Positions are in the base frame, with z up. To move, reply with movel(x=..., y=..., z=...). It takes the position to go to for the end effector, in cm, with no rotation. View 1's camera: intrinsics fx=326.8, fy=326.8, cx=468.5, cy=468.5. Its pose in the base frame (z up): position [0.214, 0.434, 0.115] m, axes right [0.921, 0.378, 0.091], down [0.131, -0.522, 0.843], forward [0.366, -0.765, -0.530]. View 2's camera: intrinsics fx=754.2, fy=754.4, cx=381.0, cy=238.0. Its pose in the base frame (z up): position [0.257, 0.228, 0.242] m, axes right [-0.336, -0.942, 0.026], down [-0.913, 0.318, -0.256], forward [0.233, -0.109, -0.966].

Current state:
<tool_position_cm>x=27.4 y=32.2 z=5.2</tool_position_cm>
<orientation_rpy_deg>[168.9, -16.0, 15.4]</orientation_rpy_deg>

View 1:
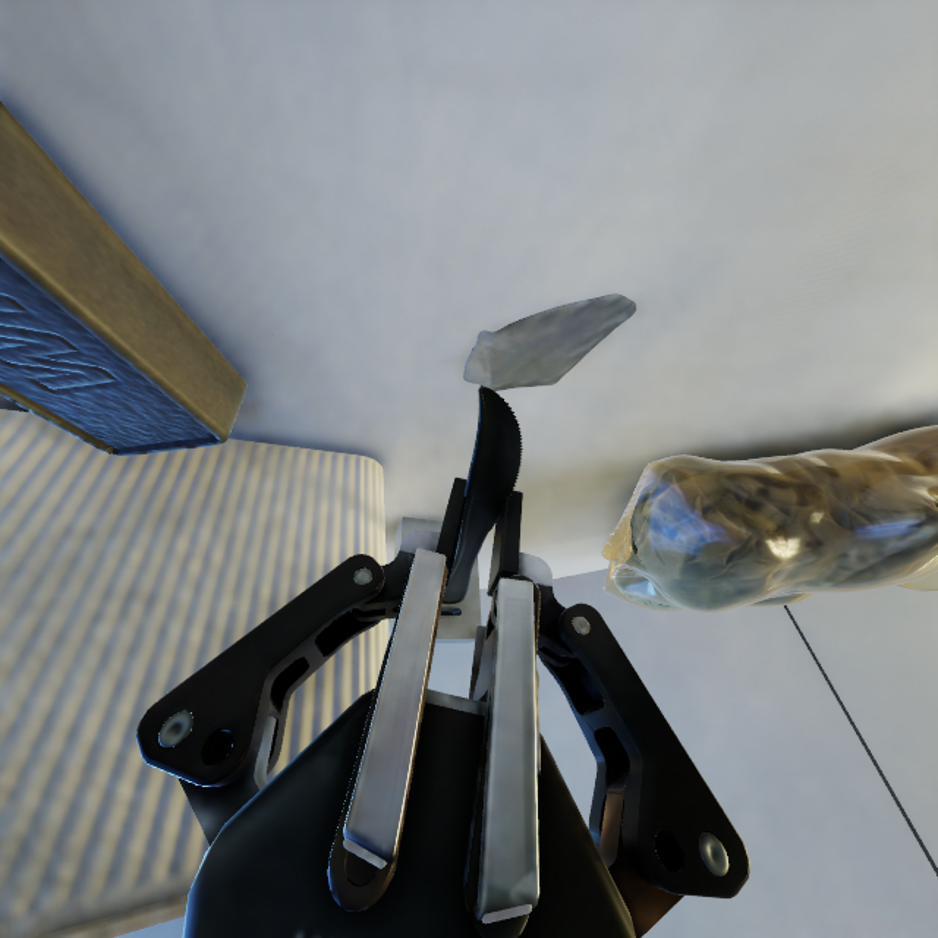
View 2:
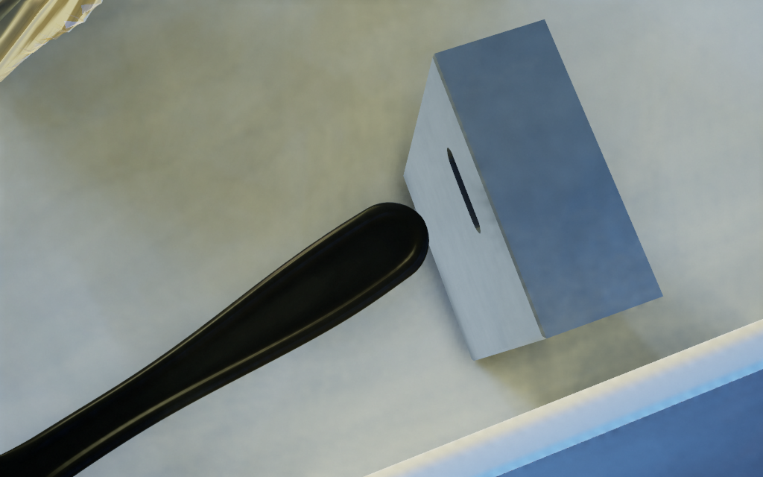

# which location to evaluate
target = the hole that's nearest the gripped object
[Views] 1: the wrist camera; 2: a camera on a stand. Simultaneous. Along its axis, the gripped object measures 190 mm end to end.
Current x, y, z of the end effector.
x=27.4 y=32.2 z=5.2
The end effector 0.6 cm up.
movel(x=27.4, y=32.2, z=5.8)
